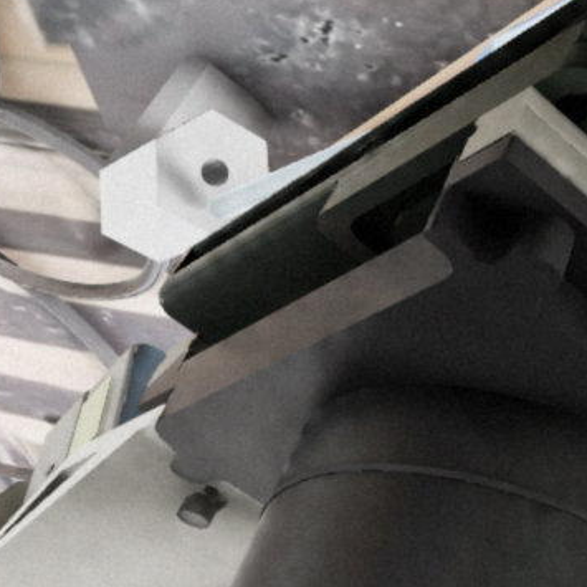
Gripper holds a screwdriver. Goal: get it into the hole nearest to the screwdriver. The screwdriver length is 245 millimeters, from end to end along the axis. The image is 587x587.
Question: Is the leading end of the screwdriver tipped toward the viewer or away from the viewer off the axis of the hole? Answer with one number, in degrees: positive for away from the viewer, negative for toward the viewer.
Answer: 0
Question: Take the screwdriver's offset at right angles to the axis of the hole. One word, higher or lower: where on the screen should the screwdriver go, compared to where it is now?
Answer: higher
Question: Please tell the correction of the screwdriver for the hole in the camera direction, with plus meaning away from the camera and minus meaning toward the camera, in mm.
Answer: +6.8 mm
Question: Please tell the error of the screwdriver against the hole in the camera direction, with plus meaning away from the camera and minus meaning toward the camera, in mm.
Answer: -6.8 mm
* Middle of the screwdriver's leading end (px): (219, 208)
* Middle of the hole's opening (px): (215, 172)
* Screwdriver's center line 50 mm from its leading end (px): (302, 172)
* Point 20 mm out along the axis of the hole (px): (244, 158)
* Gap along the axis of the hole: 6.2 mm
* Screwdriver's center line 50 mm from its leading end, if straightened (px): (301, 173)
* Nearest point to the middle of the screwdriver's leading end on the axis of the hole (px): (224, 168)
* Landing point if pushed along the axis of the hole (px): (210, 212)
